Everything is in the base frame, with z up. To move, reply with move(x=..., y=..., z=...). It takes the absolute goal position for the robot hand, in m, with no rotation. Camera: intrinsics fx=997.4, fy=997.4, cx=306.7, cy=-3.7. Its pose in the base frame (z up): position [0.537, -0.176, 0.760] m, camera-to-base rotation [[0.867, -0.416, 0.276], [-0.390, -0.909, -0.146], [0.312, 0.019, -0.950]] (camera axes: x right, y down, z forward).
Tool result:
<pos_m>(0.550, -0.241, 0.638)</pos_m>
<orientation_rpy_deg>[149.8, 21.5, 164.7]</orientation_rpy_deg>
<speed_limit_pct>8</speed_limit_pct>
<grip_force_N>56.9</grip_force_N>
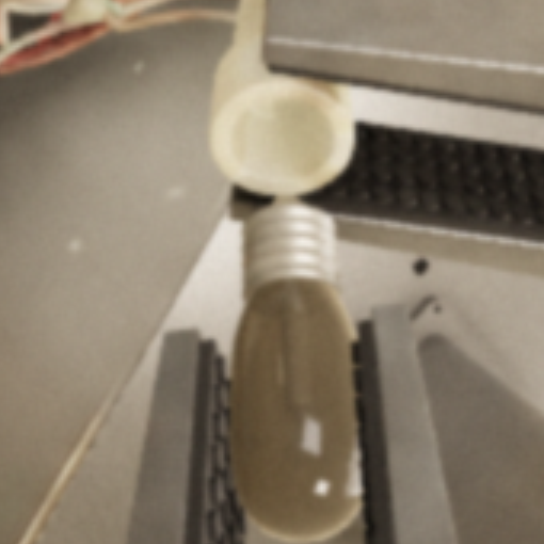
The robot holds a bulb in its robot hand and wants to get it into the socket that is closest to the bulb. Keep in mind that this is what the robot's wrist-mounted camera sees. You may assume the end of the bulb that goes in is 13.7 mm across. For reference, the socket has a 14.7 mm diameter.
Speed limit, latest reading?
8%
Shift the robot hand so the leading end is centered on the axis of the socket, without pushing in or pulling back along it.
move(x=0.551, y=-0.234, z=0.642)
